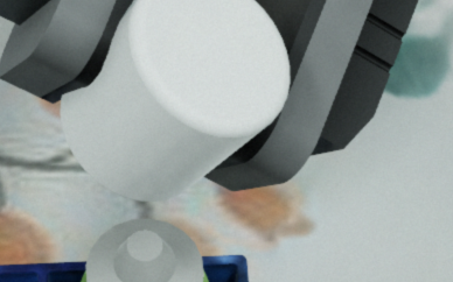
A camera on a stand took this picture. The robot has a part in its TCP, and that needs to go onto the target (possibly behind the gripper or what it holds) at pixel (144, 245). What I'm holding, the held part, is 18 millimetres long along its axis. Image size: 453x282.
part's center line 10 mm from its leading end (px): [177, 86]
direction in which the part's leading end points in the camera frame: [-0.48, 0.33, 0.81]
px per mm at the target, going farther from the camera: 7.1
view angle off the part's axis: 37°
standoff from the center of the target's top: 21 mm
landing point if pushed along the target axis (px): [136, 223]

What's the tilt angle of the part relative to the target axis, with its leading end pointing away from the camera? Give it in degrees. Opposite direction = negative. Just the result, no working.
7

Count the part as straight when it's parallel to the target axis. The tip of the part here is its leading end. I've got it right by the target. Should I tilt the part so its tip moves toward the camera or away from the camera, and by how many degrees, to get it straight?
Tip toward the camera, 7°

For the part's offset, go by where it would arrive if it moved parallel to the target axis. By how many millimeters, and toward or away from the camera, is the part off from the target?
3 mm away from the camera.

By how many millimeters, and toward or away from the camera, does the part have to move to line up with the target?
3 mm toward the camera.

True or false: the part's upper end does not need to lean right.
true

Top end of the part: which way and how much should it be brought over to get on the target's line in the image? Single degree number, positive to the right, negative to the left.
-26°
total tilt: 27°
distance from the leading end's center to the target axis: 3 mm
